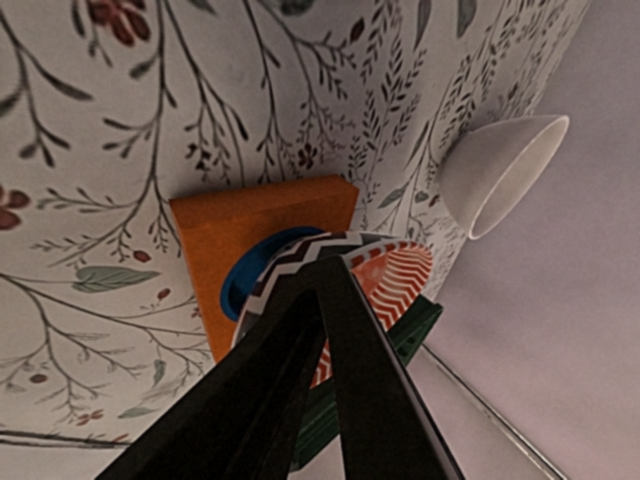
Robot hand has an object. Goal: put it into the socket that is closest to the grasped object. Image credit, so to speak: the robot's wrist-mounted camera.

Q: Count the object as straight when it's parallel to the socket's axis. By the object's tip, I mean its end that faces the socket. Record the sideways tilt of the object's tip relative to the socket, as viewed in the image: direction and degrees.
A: Right, 3°
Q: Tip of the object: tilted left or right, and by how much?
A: Right by 3°
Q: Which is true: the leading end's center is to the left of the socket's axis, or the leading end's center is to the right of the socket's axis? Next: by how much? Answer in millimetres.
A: Right, 12.0 mm
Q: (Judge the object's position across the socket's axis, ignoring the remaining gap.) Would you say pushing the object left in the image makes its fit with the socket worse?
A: No
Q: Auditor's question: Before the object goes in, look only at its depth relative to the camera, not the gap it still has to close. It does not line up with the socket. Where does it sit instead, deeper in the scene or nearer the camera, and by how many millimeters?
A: Nearer the camera, 7.4 mm
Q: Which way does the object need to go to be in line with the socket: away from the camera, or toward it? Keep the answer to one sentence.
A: It needs to go away from the camera.
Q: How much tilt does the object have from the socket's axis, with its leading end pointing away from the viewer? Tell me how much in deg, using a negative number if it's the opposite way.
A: 0
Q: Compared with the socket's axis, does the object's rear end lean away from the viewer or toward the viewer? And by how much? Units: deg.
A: 0 deg
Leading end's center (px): x=297, y=266
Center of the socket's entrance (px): x=284, y=279
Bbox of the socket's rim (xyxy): [227, 232, 329, 319]
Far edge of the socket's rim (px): x=301, y=299
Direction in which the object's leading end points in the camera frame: [-0.53, -0.61, 0.59]
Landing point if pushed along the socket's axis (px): x=295, y=262
